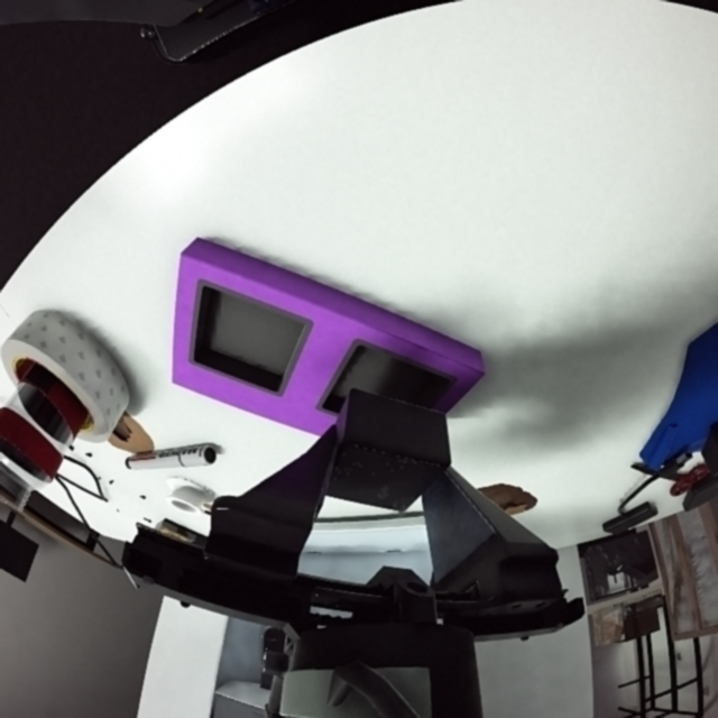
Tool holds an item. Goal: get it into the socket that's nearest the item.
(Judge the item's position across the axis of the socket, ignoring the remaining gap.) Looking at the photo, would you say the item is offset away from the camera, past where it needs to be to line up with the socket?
Yes

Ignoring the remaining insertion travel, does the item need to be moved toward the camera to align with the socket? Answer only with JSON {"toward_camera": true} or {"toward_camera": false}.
{"toward_camera": true}

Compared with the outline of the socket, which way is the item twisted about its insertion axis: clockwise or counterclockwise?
It's twisted counterclockwise.

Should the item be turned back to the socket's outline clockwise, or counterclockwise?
clockwise

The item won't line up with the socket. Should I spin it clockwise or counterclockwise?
Spin it 6° clockwise.

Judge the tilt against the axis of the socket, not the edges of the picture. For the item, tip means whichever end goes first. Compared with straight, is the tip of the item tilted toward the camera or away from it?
The tip is tilted 3° away from the camera.
